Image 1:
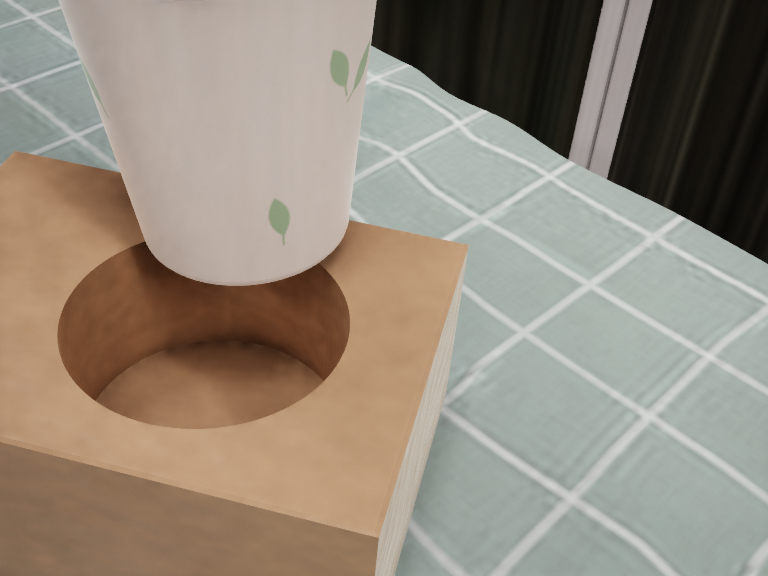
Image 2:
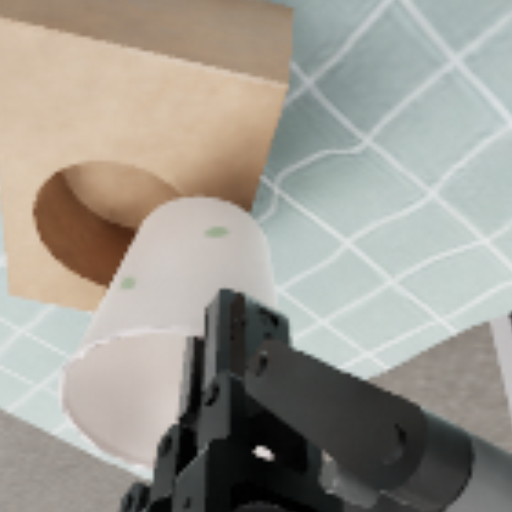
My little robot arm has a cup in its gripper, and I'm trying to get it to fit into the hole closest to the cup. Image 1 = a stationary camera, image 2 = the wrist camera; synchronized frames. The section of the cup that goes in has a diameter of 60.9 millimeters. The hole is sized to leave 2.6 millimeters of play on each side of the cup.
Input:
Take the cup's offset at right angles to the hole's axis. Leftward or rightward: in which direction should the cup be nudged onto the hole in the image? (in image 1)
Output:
Leftward
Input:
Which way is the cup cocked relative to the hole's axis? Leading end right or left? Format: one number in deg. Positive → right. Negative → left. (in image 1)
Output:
3
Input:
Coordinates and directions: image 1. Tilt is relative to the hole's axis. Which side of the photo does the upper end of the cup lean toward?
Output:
The left.
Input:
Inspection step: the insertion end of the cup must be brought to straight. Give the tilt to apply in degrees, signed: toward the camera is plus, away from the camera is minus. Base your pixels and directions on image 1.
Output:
-2°
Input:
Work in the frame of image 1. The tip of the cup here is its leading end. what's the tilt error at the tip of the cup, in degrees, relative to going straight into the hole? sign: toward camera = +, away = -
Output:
+2°
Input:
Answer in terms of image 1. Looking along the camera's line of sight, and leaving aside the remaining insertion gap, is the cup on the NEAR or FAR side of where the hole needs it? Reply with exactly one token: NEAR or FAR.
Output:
FAR
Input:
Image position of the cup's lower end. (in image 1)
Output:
[247, 226]
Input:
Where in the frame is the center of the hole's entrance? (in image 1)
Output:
[206, 319]
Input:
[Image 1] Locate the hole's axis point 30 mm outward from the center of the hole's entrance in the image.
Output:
[199, 215]
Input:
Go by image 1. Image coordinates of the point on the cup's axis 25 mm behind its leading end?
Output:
[238, 141]
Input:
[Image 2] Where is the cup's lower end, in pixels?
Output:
[202, 249]
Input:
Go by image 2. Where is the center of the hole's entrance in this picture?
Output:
[117, 232]
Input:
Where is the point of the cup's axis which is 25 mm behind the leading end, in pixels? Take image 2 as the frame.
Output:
[195, 293]
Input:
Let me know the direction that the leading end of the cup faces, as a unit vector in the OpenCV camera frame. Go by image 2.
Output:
[0.09, -0.71, 0.70]
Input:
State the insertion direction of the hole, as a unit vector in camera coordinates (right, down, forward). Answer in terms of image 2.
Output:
[0.11, -0.75, 0.65]
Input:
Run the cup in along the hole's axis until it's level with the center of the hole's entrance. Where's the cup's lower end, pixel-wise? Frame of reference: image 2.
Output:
[203, 246]
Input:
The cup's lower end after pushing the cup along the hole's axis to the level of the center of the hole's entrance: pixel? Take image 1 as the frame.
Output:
[247, 231]
